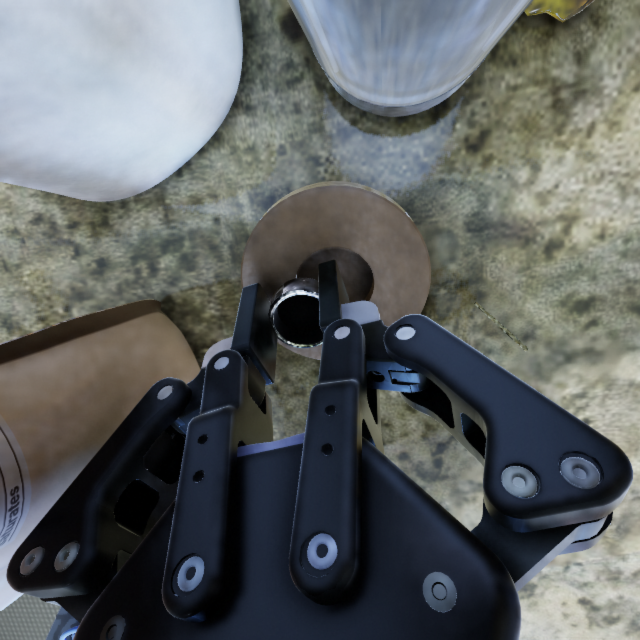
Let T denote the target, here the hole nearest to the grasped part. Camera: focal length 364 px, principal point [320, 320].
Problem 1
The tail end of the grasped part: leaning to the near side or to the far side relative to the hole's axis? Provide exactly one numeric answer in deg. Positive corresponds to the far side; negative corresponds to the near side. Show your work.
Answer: Leading end at [304, 306]
10 mm back along its center line: [302, 319]
If it were straight, that would be at [301, 318]
The difference has a component of 0.9 px to the far side
At about 2.13 px/mm, that's 0.9 / 2.13 = 0.4 mm
Its tail end leans asin(0.4 / 10) = 2° that way, so its leading end points to the near side
Final answer: 2
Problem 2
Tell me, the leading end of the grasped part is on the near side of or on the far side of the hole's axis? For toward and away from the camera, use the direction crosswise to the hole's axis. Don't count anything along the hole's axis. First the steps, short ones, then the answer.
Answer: Leading end at [304, 306], hole at [334, 285]
Gap along the axis ≈ 2.7 mm
Pushed straight in, it lands at [304, 304]
Its miss has a component of 22.2 px to the far side
Scale that way ≈ 2.1 px/mm
Offset = 22.2 / 2.1 = 10.6 mm
Final answer: Far side
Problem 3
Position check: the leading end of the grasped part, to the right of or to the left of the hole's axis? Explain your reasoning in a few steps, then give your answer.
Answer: Leading end at [304, 306], hole at [334, 285]
Gap along the axis ≈ 2.7 mm
Pushed straight in, it lands at [304, 304]
Its miss has a component of 27.6 px left
Scale that way ≈ 2.33 px/mm
Offset = 27.6 / 2.33 = 11.8 mm
Final answer: Left
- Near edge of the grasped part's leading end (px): [306, 277]
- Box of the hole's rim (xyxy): [295, 247, 374, 319]
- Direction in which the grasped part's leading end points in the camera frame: [0.01, -0.54, 0.84]
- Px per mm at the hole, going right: 2.4
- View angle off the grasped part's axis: 30°
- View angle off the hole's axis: 24°
